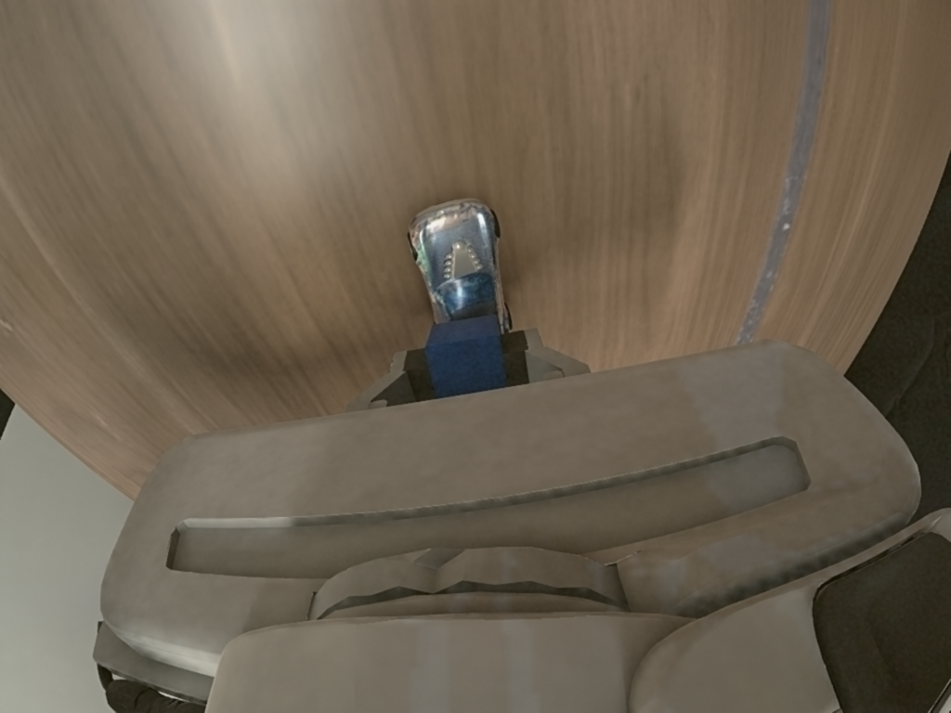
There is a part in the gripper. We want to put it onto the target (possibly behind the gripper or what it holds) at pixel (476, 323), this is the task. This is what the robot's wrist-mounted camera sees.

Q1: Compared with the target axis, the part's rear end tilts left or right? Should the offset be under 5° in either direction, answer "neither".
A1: left
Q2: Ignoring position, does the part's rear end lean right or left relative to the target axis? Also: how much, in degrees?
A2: left, 7°
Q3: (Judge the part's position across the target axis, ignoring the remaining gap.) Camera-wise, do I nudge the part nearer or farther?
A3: nearer
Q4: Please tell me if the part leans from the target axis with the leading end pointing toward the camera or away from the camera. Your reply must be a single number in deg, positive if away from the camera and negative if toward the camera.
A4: 27
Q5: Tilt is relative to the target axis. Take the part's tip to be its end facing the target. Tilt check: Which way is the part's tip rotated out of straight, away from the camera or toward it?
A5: The tip is rotated 27° away from the camera.
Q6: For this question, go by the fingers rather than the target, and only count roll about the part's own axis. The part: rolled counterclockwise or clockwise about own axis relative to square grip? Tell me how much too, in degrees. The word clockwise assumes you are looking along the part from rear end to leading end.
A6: clockwise, 1°
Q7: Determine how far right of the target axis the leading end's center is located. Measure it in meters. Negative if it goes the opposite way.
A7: -0.006
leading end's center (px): (469, 349)
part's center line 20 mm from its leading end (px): (468, 370)
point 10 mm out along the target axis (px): (483, 340)
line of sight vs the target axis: 44°
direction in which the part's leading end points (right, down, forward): [0.01, -0.37, 0.93]
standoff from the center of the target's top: 0.010 m
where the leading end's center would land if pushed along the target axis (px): (463, 332)
